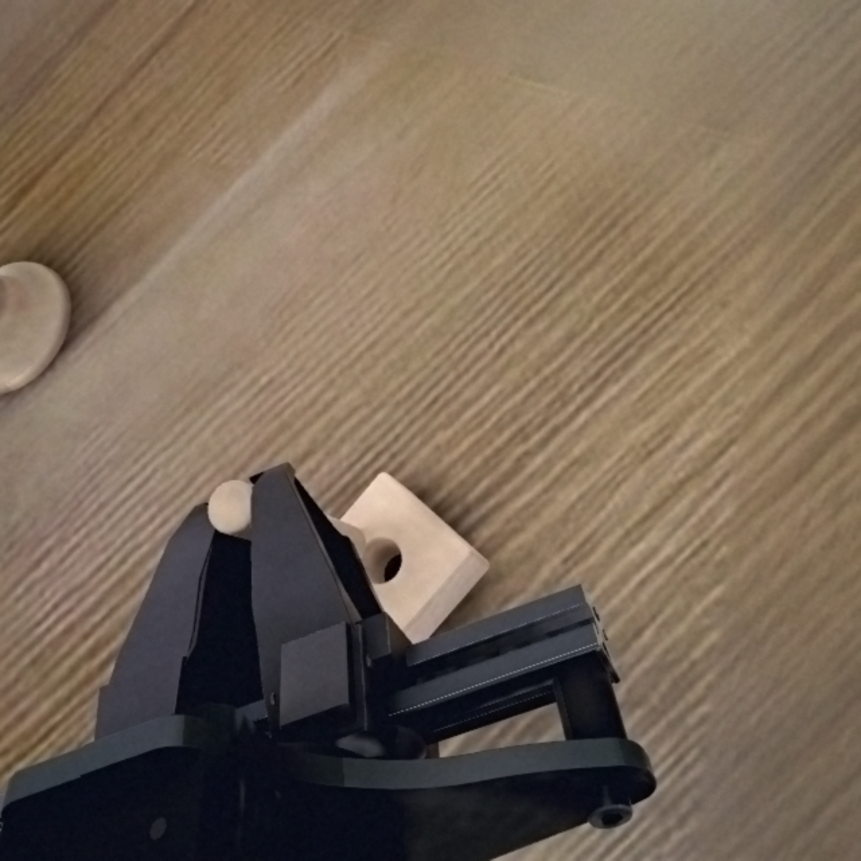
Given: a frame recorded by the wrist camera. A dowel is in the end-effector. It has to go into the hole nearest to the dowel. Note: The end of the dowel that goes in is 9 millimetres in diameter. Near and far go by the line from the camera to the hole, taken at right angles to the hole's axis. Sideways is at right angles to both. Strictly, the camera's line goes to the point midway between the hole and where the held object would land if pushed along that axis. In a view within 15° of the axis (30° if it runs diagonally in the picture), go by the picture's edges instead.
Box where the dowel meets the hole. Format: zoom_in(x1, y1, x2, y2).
zoom_in(290, 480, 430, 620)
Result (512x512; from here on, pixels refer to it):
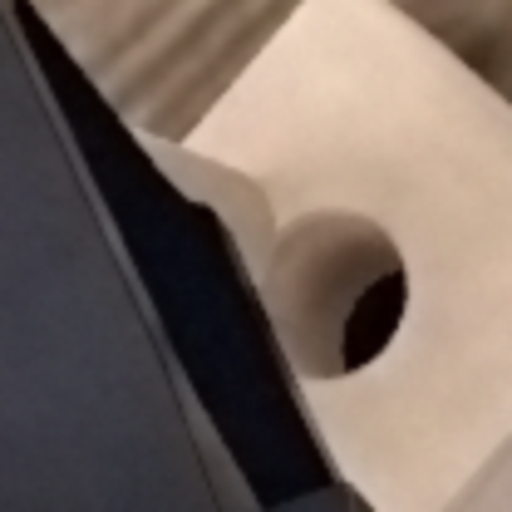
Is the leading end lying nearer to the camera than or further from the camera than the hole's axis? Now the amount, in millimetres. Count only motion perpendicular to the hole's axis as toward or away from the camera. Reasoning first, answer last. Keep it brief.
Leading end at (206, 240), hole at (324, 293)
Gap along the axis ≈ 4.6 mm
Pushed straight in, it lands at (238, 257)
Its miss has a component of 92.7 px further from the camera
Scale that way ≈ 15.29 px/mm
Offset = 92.7 / 15.29 = 6.1 mm
Answer: further, 6.1 mm
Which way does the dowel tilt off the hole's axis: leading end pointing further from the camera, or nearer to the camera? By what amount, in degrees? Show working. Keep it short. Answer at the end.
If it were straight, the dowel would be seen about 27° from end-on
It's seen about 25° from end-on
Its back end leans 27 - 25 = 2° nearer to the camera, so its leading end points further from the camera
Answer: further, 2°
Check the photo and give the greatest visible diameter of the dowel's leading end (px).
156 px
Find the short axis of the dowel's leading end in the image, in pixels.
140 px
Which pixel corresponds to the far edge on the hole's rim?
(256, 256)
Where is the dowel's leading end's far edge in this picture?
(145, 207)
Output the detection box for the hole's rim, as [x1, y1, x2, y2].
[245, 209, 404, 378]
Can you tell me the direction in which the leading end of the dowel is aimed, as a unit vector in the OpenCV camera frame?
[0.31, 0.25, 0.92]
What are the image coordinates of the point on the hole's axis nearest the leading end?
(294, 276)
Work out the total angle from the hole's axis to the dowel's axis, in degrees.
5°
